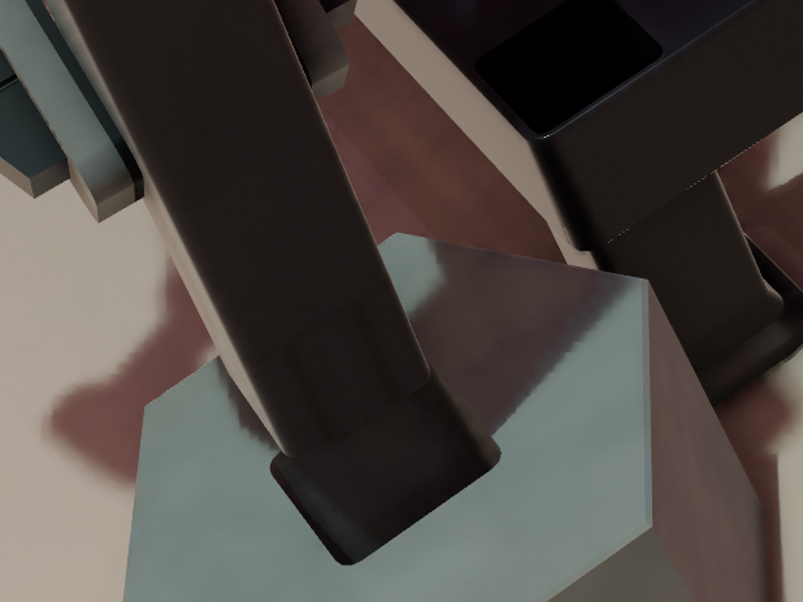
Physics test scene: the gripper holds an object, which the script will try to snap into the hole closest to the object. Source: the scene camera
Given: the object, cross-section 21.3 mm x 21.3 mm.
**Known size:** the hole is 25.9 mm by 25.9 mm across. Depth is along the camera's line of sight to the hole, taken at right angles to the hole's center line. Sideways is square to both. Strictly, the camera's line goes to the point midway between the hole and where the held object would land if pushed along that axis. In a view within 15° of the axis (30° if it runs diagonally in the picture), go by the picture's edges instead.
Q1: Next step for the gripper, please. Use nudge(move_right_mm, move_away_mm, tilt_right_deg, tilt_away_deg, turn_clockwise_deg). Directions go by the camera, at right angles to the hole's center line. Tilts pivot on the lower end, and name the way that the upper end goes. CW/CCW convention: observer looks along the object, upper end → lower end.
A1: nudge(-0.1, 0.1, -5, 4, -1)
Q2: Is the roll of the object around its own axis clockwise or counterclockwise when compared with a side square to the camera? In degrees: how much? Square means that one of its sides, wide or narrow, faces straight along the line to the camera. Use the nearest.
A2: counterclockwise, 8.1°
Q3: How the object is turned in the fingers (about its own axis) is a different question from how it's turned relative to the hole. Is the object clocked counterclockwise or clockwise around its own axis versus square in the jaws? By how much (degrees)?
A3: clockwise, 0.1°
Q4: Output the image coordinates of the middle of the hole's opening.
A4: (383, 460)
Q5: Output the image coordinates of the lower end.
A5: (329, 372)
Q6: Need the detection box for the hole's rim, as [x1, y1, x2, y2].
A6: [263, 353, 508, 572]
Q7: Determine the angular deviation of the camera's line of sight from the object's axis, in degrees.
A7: 44.6°
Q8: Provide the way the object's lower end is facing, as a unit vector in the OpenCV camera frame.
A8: [0.22, 0.61, 0.76]
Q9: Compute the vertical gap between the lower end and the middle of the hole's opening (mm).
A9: 18.3 mm
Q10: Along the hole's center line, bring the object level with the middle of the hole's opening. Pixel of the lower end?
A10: (384, 460)
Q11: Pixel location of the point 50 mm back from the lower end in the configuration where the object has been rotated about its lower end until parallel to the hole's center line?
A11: (158, 102)
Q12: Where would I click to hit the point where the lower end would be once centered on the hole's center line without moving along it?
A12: (328, 372)
